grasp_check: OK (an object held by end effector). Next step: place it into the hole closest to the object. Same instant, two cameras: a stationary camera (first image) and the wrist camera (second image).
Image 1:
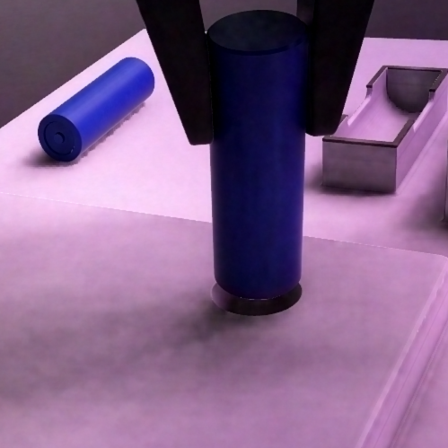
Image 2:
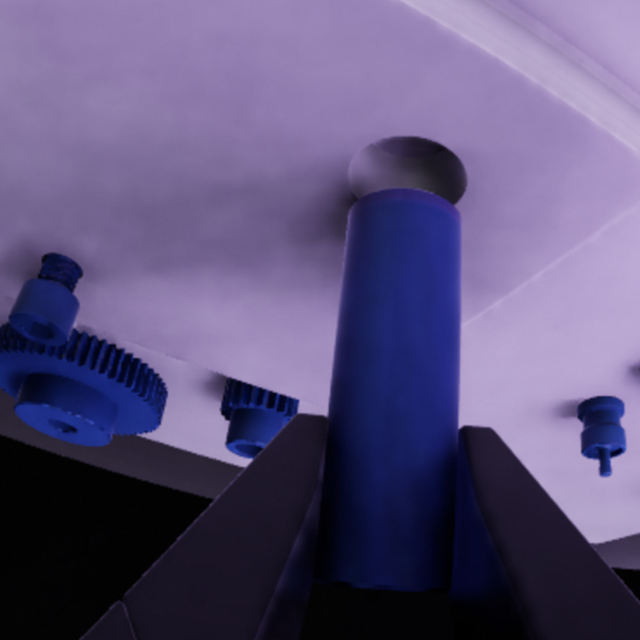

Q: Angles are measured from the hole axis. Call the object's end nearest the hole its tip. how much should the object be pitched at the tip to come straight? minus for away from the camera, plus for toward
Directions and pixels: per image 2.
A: -8°
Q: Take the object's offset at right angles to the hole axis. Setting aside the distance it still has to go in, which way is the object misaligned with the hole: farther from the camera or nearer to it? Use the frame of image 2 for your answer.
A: Farther
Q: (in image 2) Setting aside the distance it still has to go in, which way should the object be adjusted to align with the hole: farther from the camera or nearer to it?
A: Nearer
